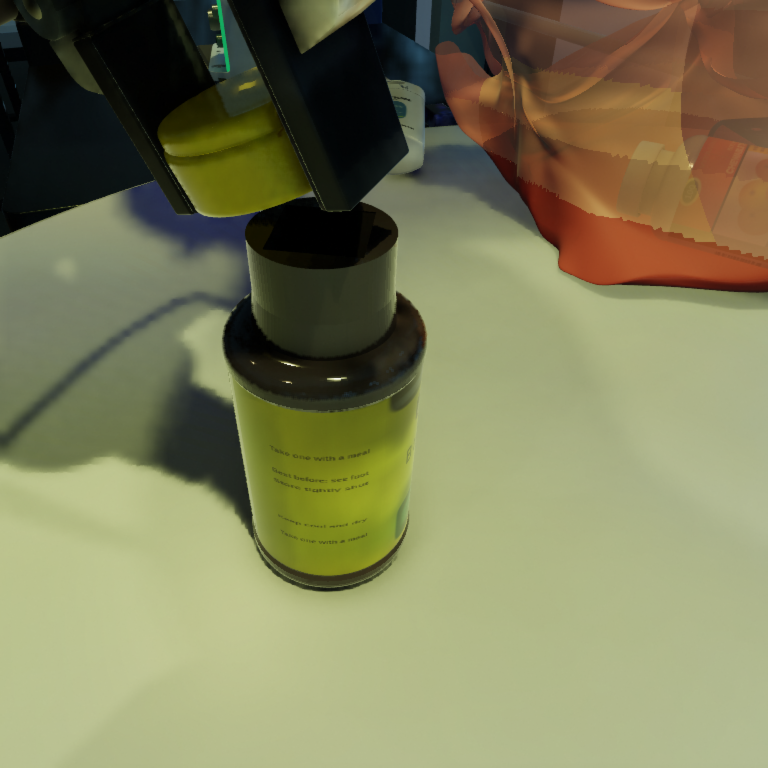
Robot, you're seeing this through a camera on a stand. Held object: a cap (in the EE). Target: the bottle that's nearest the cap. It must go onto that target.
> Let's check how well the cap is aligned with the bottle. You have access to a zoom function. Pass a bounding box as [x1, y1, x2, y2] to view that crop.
[40, 10, 430, 400]
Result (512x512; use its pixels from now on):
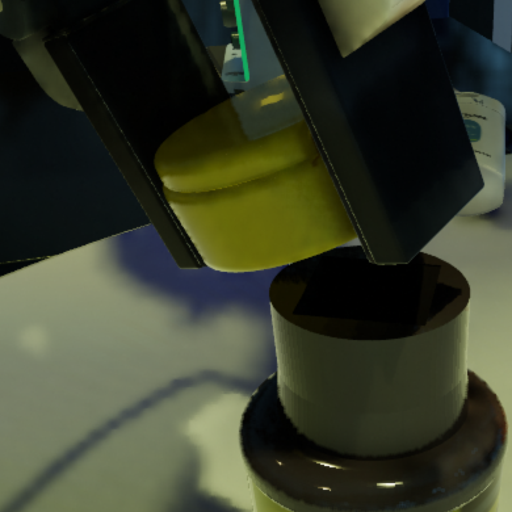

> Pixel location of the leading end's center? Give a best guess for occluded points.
(320, 205)

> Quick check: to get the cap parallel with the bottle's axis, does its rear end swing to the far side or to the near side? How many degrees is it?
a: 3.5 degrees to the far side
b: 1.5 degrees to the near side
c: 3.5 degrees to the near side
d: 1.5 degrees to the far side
c

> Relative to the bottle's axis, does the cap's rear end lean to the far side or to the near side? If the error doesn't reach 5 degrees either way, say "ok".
ok

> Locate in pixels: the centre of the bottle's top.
(370, 287)

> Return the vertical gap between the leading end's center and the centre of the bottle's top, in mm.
12

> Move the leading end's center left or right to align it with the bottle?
Right

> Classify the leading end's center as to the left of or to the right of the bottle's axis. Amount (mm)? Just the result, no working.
7 mm left

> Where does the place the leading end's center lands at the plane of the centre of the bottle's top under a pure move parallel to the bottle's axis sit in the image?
(325, 277)

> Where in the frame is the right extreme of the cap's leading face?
(440, 160)

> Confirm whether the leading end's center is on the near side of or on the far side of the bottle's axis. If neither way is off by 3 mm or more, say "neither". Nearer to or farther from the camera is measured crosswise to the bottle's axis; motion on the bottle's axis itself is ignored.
Far side

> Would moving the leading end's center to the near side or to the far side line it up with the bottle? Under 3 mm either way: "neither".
Near side

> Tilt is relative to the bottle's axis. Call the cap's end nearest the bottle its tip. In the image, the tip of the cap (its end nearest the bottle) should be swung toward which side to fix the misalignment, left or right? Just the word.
left

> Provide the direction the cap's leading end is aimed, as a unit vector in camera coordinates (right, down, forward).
[0.31, 0.73, 0.61]

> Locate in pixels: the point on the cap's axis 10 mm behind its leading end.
(292, 142)
